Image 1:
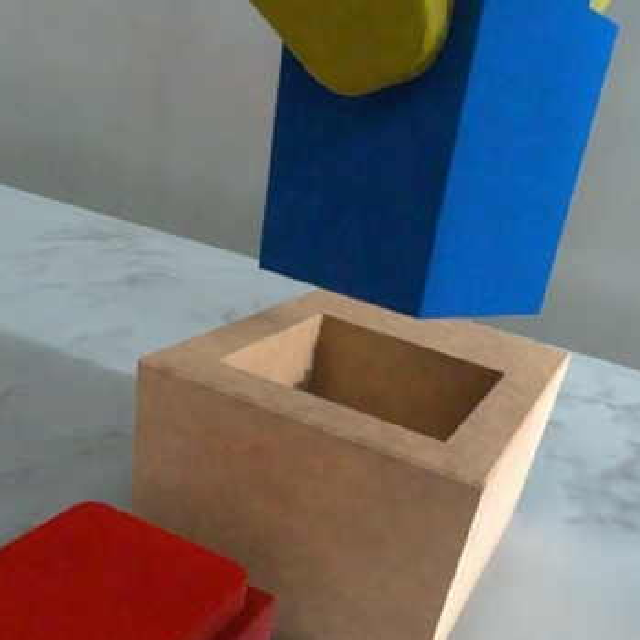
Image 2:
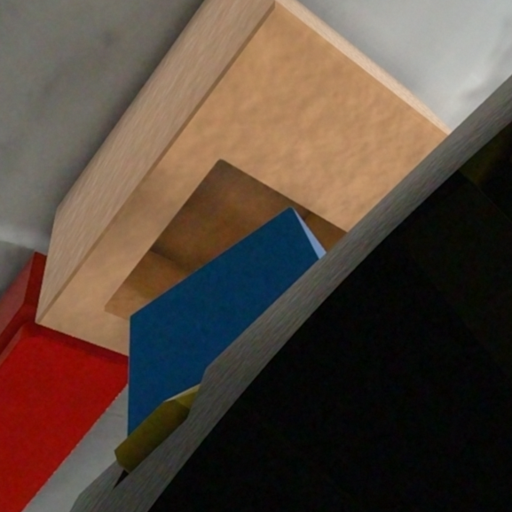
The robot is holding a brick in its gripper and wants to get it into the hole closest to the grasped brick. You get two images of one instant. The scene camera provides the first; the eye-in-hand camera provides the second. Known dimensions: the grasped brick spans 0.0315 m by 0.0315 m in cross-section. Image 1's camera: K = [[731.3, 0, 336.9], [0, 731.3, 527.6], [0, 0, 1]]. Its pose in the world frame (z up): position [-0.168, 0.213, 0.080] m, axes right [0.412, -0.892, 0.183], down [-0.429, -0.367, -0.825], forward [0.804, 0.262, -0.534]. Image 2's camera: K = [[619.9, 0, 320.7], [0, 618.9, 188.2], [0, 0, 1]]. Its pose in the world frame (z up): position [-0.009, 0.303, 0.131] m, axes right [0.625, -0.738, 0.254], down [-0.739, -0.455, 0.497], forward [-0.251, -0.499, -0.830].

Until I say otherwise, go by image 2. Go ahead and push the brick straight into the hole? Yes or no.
No. Swing the brick's tail end 6 degrees further from the camera, pivoting on its leading end. Turn it 20 degrees anticlockwise, as seen from its tail end. Then push it straight in.
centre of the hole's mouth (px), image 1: (373, 367)
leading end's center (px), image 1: (401, 291)
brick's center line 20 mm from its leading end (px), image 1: (429, 147)
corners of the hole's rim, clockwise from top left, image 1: (216, 360), (322, 313), (506, 373), (445, 443)
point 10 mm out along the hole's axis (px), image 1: (387, 306)
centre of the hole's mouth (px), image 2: (242, 277)
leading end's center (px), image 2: (263, 322)
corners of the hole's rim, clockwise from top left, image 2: (219, 157), (373, 247), (260, 372), (101, 310)
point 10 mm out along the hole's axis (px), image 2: (251, 312)
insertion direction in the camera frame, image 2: [-0.25, -0.50, 0.83]
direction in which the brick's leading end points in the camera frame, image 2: [-0.26, -0.40, 0.88]
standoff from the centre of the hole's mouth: 13 mm
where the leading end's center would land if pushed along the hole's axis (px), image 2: (251, 277)
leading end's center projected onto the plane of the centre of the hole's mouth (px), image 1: (383, 368)
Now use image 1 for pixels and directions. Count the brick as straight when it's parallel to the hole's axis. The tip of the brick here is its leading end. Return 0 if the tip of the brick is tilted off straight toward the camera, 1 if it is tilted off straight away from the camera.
0
